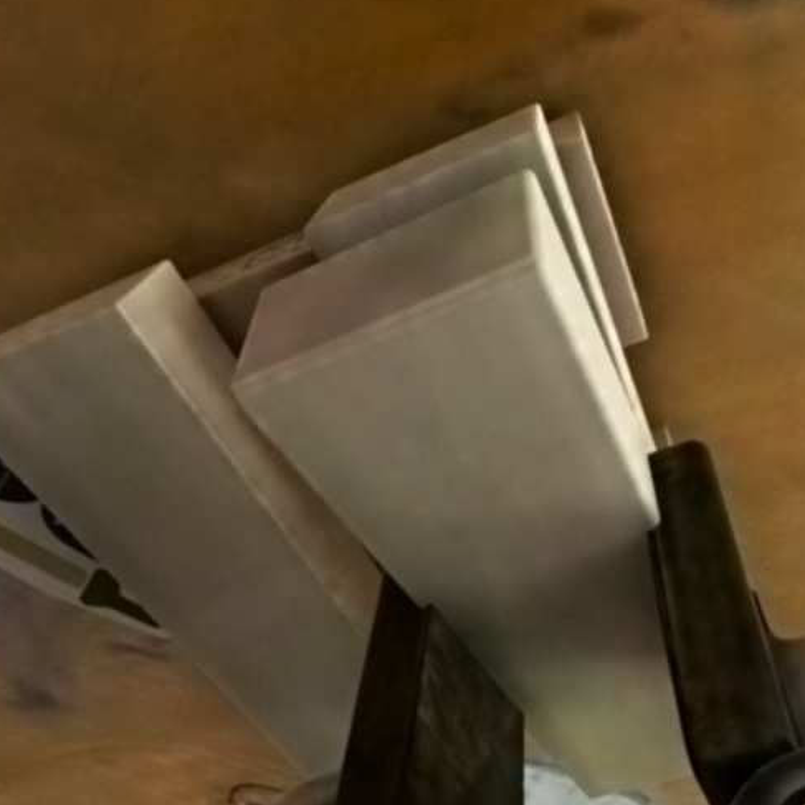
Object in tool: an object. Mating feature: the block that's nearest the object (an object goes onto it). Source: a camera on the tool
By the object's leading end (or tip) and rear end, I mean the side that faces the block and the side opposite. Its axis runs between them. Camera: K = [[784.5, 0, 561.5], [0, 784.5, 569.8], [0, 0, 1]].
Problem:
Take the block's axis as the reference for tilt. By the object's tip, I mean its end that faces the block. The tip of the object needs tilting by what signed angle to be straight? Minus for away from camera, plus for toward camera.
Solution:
-10°

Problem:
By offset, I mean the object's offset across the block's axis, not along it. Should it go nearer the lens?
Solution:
No

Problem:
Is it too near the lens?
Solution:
Yes

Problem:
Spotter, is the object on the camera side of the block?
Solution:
Yes

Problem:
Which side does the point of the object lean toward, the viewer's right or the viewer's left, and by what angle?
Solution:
The viewer's left, 3°

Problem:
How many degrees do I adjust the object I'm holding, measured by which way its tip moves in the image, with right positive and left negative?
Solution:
3°

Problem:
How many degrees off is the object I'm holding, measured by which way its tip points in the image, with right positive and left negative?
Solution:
-3°

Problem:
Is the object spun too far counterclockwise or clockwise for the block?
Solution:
Counterclockwise
